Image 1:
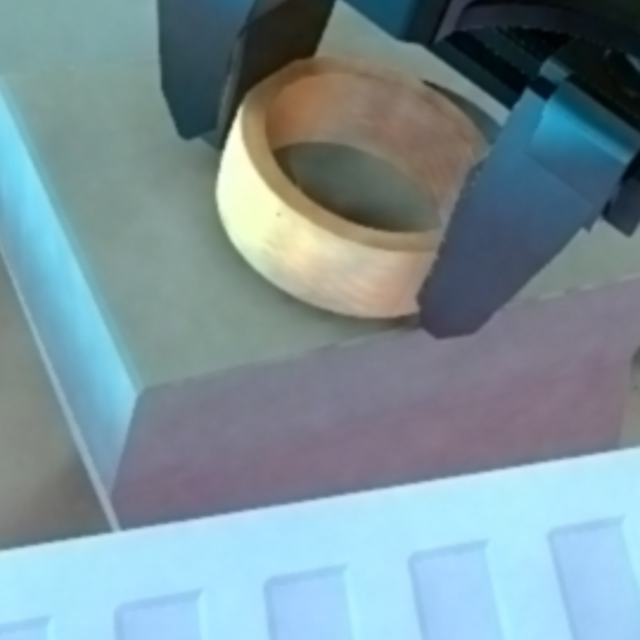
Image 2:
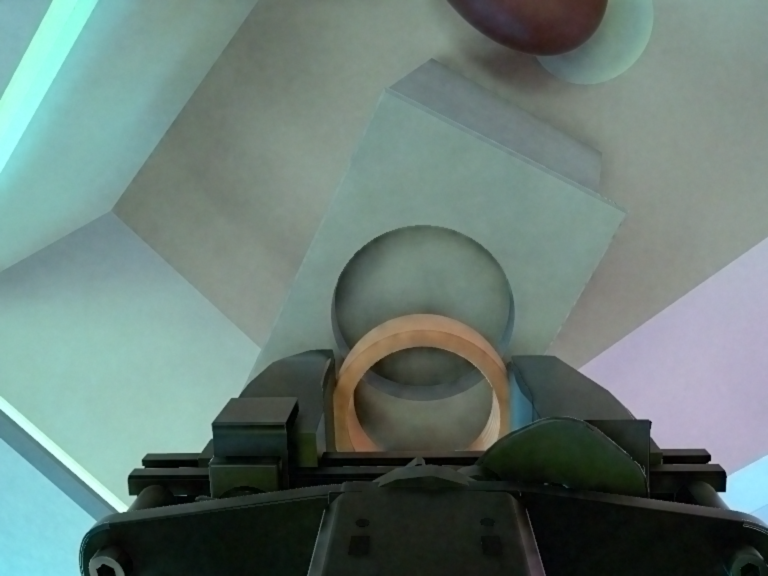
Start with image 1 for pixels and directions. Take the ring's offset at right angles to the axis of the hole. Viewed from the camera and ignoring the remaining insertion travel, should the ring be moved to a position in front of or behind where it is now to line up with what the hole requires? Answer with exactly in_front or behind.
behind
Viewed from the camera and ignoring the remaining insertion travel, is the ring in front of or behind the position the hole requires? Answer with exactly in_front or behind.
in_front
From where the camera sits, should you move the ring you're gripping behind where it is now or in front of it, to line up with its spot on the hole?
Behind
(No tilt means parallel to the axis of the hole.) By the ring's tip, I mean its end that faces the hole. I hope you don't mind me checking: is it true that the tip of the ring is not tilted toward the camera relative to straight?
No
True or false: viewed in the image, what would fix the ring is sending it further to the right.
True
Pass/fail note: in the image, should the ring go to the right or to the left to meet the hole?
To the right
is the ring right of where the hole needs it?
no
